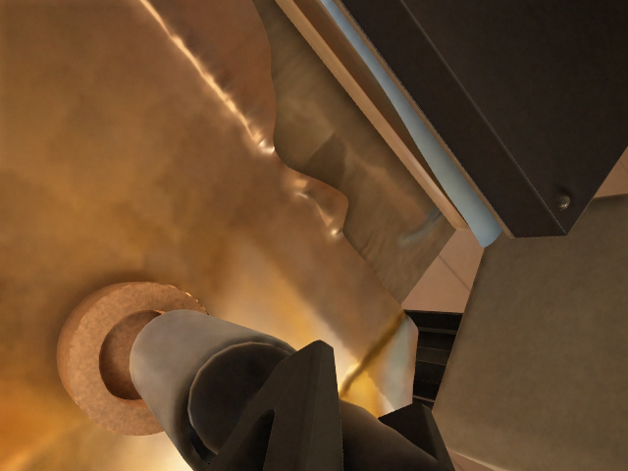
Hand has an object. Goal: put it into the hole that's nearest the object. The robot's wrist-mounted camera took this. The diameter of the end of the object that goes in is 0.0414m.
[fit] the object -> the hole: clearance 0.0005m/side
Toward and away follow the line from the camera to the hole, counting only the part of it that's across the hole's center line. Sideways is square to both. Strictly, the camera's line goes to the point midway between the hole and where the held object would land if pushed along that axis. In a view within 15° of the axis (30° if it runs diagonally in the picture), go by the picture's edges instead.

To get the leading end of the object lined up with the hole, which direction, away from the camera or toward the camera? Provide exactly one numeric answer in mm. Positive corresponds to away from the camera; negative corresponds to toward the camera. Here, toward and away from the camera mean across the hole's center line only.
-6
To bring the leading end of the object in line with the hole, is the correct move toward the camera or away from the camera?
Toward
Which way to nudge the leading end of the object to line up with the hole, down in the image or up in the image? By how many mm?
Down, 4 mm
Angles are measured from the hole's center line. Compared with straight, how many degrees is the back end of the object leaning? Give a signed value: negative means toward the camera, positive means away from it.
-3.4°
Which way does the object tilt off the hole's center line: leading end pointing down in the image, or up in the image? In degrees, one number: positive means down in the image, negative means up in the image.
-4.8
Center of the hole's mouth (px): (148, 358)
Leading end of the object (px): (180, 359)
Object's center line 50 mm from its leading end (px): (211, 384)
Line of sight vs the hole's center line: 15.6 degrees
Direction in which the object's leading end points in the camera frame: [-0.41, 0.02, 0.91]
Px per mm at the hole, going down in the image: 2.4
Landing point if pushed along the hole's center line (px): (163, 353)
